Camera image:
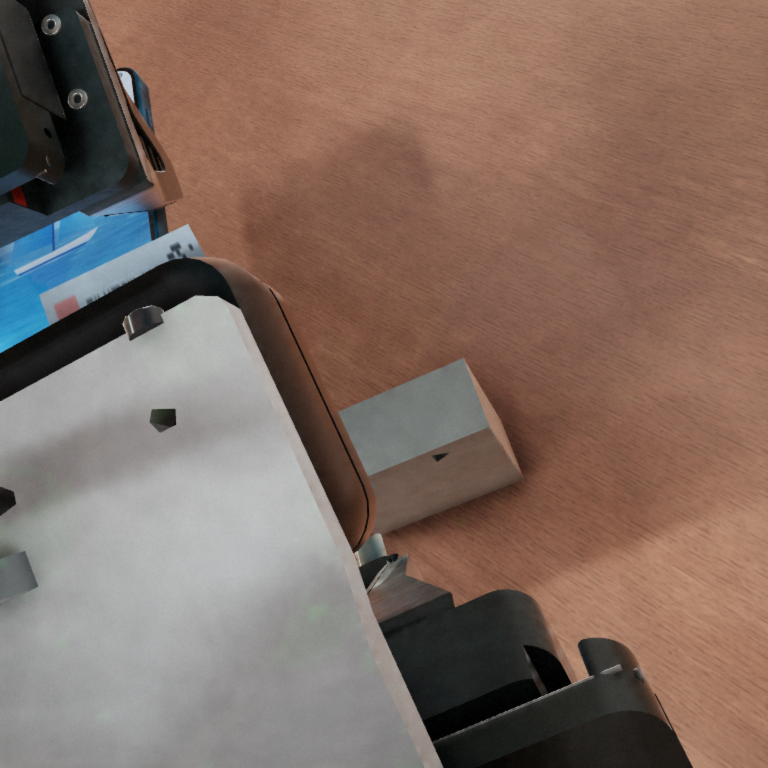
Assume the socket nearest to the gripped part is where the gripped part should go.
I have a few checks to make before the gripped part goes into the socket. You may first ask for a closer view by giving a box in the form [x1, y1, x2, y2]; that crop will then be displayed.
[300, 450, 450, 600]
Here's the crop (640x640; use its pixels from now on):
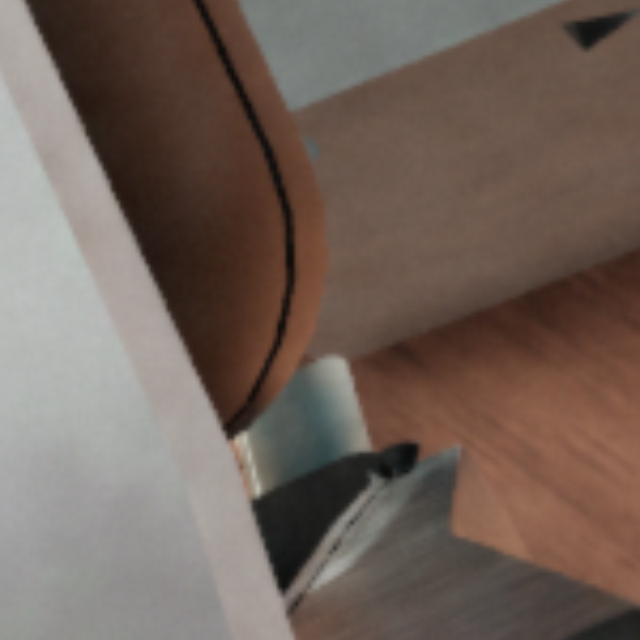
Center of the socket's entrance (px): (234, 175)
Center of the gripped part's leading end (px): (286, 383)
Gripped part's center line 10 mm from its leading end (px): (324, 521)
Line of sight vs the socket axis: 69°
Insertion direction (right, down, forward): [-0.27, -0.84, 0.47]
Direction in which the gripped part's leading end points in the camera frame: [-0.25, -0.72, 0.65]
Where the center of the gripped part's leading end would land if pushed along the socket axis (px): (226, 164)
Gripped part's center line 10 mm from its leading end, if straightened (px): (328, 533)
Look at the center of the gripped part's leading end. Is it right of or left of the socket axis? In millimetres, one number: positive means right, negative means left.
-0.3
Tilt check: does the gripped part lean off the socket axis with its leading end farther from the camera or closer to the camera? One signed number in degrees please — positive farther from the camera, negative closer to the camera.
13
